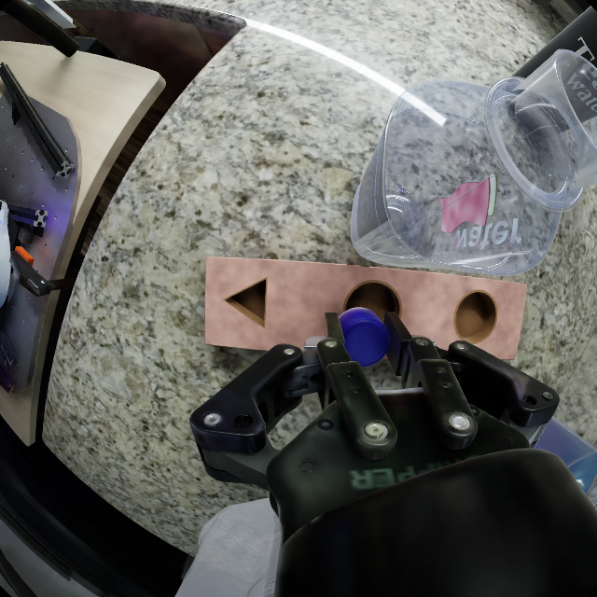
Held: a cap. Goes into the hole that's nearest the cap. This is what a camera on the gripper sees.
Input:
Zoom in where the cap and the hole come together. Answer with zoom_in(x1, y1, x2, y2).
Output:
zoom_in(280, 240, 440, 400)
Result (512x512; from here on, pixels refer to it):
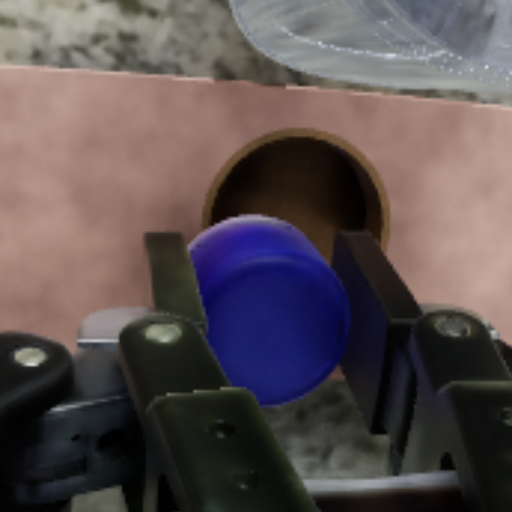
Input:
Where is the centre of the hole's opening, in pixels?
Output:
[297, 226]
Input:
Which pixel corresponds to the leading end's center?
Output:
[248, 291]
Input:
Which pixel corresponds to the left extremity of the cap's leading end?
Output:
[168, 293]
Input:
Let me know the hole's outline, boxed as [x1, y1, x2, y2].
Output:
[209, 136, 382, 313]
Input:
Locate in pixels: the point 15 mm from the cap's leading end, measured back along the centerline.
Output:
[264, 321]
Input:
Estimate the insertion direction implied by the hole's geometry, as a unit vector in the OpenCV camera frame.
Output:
[0.06, -0.13, 0.99]
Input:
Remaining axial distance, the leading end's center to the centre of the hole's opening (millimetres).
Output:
9.5 mm
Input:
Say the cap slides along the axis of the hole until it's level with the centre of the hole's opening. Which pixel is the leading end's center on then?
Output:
[241, 280]
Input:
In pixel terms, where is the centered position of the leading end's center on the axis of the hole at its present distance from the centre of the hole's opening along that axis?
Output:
[307, 234]
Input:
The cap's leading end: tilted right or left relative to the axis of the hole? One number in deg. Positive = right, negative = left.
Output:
-2.8
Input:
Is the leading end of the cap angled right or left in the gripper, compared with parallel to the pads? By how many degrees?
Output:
1.6° left
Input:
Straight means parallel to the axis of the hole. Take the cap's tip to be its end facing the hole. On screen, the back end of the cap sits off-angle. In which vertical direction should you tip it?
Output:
Up
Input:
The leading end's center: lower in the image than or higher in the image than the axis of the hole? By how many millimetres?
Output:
11.2 mm lower
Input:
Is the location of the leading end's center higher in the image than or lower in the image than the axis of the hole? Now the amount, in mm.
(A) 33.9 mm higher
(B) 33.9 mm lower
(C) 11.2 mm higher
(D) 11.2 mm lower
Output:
D
